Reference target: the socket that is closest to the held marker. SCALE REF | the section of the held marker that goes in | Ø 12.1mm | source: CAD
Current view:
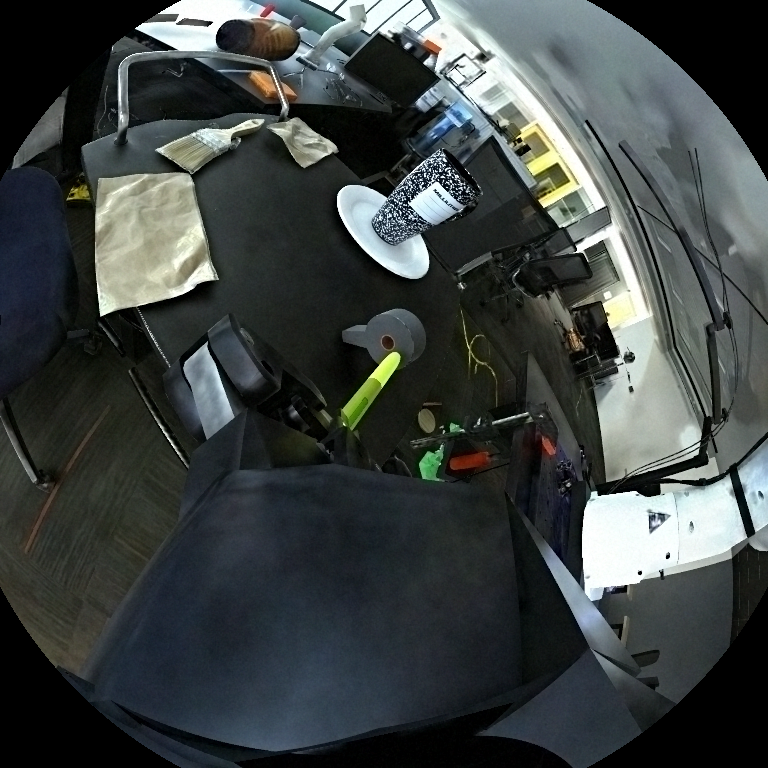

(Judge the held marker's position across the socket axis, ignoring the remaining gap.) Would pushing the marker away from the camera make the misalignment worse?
No
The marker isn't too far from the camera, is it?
No, it isn't.
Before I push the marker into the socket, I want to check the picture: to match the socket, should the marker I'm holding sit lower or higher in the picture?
higher
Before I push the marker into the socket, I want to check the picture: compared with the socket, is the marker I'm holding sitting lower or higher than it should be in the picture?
lower
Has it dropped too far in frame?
Yes
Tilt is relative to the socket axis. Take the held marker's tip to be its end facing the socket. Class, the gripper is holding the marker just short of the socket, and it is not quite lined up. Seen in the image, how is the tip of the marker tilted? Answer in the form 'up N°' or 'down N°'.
up 10°
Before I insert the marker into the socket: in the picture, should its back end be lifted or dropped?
Lifted
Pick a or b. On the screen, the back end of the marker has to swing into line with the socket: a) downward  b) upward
b
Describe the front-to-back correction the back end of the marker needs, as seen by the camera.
Leaning away from the camera
